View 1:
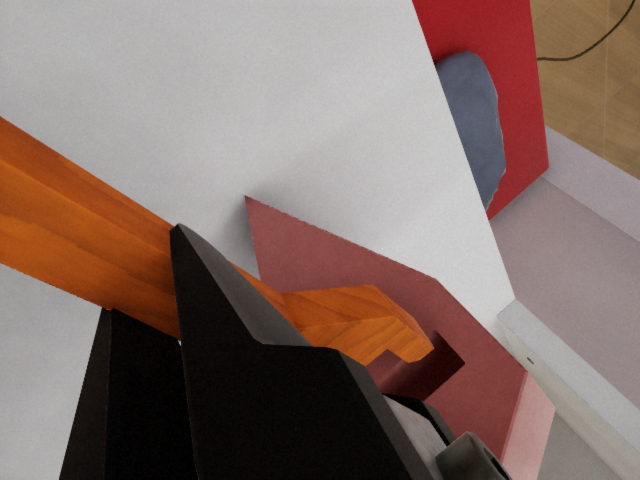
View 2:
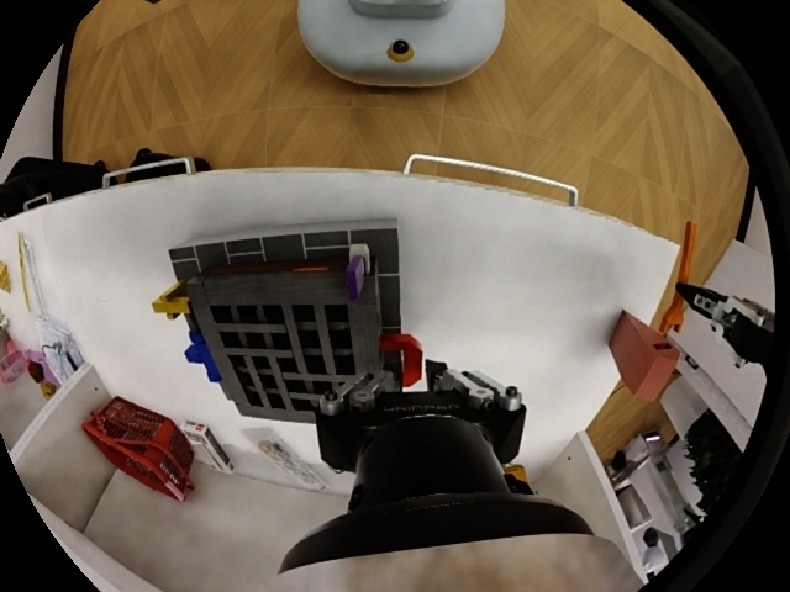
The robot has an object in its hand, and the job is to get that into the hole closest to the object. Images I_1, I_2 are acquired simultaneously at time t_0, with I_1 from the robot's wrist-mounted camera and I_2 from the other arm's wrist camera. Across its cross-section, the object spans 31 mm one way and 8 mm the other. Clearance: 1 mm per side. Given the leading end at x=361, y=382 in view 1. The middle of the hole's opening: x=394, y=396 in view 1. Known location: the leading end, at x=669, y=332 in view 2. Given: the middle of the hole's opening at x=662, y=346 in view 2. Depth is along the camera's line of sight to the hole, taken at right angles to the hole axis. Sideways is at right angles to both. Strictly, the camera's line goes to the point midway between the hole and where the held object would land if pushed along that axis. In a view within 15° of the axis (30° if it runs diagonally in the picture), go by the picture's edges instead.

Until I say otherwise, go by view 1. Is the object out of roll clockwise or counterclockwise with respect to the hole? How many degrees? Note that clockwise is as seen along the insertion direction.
4.9° clockwise
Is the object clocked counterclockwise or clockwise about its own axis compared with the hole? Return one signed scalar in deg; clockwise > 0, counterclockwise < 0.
+4.9
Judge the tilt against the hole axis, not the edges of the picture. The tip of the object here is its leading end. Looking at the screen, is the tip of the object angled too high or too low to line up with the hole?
Too low
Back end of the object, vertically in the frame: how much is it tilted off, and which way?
2.8°, up
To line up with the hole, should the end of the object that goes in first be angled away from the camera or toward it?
away
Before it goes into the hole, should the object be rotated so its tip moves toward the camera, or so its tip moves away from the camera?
It should be rotated so its tip moves away from the camera.
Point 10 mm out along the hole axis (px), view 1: x=376, y=388
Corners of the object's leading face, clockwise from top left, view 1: x=295, y=412, x=413, y=317, x=435, y=348, x=309, y=448
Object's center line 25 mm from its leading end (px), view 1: x=280, y=339
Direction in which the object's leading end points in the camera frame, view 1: [0.57, 0.47, 0.68]
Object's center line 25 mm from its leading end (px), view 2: x=676, y=309
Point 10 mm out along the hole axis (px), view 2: x=666, y=338
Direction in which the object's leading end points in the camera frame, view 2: [-0.01, 0.95, 0.32]
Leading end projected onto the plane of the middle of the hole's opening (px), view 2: x=662, y=346
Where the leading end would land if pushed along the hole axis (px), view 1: x=394, y=396
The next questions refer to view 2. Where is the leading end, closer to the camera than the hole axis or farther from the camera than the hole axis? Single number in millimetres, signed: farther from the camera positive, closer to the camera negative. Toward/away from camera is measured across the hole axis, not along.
0
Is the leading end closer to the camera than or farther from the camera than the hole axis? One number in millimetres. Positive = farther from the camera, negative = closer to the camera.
0
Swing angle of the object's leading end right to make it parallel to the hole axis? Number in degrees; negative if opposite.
-8.5
